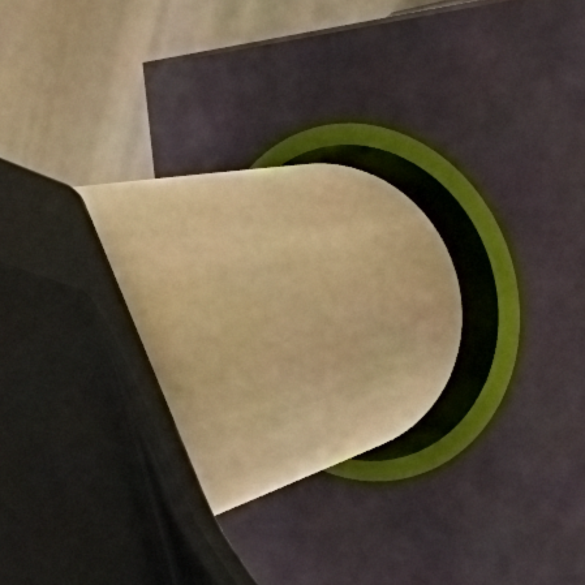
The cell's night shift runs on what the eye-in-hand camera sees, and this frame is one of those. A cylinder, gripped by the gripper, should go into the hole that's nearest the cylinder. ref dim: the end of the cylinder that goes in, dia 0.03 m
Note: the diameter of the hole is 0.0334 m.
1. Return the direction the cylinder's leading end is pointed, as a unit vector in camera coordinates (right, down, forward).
[0.66, -0.14, 0.74]
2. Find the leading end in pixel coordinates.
x=325, y=308
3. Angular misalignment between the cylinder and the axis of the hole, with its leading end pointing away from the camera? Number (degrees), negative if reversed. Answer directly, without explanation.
6
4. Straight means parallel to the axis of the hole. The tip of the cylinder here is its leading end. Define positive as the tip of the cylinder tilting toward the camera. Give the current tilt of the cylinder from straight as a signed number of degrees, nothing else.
-6
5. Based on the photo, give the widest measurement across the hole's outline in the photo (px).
320
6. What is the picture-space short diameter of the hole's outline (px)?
271
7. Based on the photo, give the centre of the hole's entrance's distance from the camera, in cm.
16.0 cm
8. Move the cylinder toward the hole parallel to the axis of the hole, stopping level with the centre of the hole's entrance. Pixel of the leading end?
x=347, y=302
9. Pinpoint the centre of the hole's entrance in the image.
x=349, y=304
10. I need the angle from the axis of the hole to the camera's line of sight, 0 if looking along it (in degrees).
34
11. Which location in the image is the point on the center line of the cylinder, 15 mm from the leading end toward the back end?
x=251, y=327
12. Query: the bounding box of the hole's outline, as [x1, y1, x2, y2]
[222, 145, 497, 461]
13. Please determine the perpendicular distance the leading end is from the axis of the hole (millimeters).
0
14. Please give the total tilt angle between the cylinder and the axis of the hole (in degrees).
6
